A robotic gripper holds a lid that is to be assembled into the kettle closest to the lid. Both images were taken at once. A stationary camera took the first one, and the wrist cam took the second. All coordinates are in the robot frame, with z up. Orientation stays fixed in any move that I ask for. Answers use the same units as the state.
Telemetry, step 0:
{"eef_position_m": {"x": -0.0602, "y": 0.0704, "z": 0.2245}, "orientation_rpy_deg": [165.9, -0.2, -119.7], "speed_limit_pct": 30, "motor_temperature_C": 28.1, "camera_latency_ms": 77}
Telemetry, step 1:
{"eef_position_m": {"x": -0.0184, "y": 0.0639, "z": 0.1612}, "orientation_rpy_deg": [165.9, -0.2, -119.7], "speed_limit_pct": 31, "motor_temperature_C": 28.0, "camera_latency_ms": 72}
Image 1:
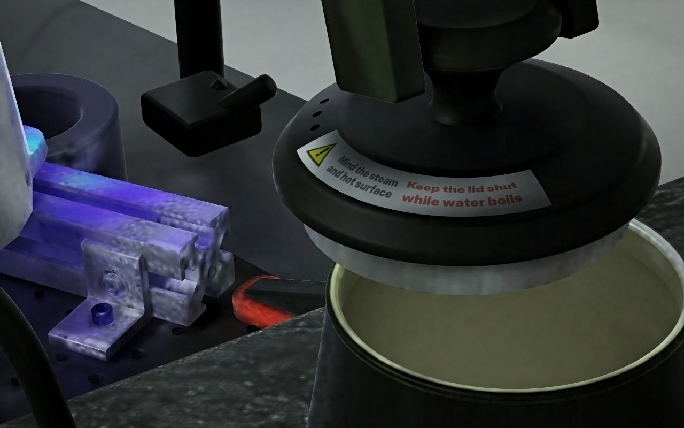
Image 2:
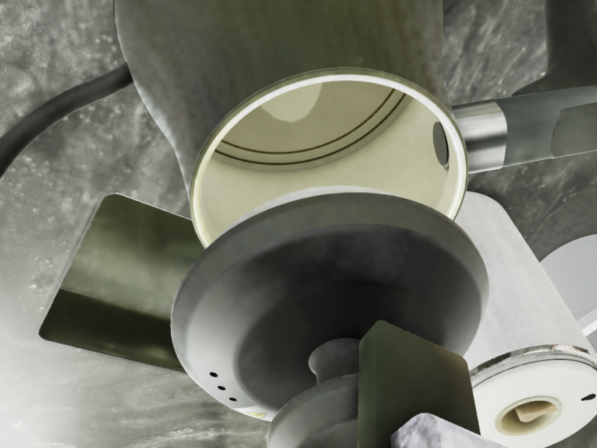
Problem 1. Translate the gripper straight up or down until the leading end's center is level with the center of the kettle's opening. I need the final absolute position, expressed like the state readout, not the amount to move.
{"x": -0.0184, "y": 0.0639, "z": 0.1370}
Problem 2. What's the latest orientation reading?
[165.9, -0.2, -119.7]
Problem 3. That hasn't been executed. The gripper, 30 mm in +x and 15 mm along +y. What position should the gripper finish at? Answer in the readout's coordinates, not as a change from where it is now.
{"x": 0.0116, "y": 0.0789, "z": 0.1612}
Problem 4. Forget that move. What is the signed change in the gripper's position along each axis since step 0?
{"x": 0.0418, "y": -0.0065, "z": -0.0633}
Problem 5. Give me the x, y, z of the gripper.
{"x": -0.0184, "y": 0.0639, "z": 0.1612}
